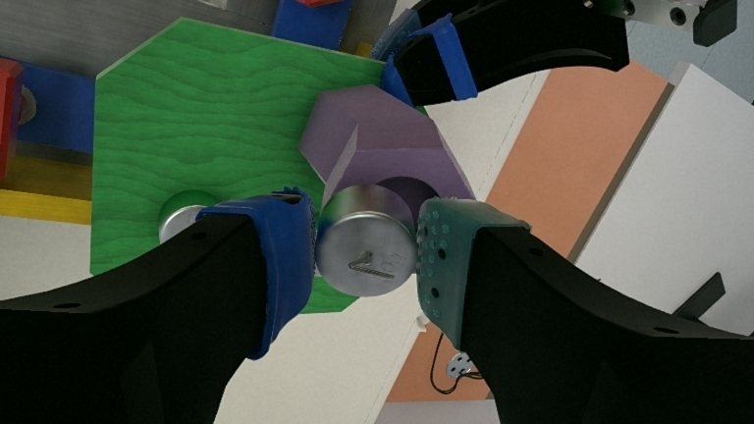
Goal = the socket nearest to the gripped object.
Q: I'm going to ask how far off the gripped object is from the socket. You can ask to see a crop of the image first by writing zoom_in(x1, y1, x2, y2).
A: zoom_in(250, 80, 500, 330)
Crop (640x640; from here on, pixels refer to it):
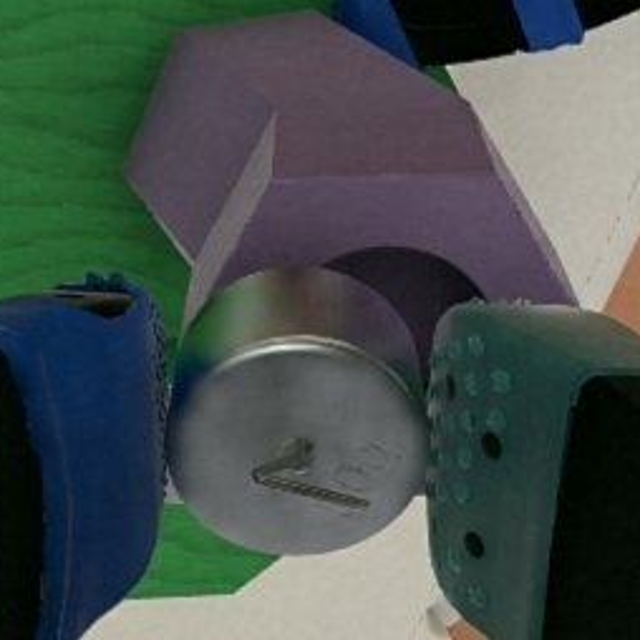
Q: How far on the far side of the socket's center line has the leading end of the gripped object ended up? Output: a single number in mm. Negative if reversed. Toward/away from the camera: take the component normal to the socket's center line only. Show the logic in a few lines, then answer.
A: Leading end at [297, 372], socket at [385, 349]
Gap along the axis ≈ 13.0 mm
Pushed straight in, it lands at [299, 315]
Its miss has a component of 38.2 px towards the camera
Scale that way ≈ 7.92 px/mm
Offset = 38.2 / 7.92 = 4.8 mm
Answer: -4.8
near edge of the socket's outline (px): [382, 245]
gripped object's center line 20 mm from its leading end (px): [297, 488]
